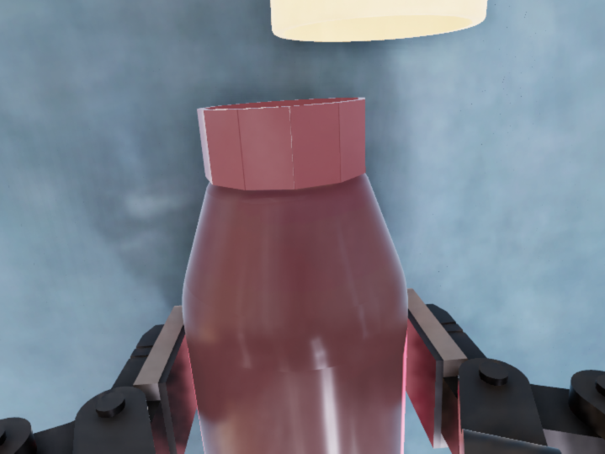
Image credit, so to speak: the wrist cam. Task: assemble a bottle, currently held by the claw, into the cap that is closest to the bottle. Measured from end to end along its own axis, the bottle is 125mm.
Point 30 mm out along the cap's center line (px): (370, 170)
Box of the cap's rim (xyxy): [284, 15, 473, 41]
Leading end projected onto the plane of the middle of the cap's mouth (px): (279, 34)
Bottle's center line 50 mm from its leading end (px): (295, 302)
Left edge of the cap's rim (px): (282, 35)
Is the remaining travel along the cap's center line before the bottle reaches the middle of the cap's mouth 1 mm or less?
No
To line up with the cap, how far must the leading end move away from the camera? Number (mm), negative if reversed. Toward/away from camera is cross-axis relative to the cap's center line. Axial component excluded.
+2
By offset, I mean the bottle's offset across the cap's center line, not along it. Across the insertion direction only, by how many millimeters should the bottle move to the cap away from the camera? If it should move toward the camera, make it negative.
+2 mm
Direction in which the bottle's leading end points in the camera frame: [-0.06, -0.95, -0.30]
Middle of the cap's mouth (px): (373, 30)
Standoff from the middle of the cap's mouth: 14 mm
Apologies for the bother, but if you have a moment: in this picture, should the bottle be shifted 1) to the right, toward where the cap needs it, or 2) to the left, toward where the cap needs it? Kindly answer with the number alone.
1
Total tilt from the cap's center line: 1 degree
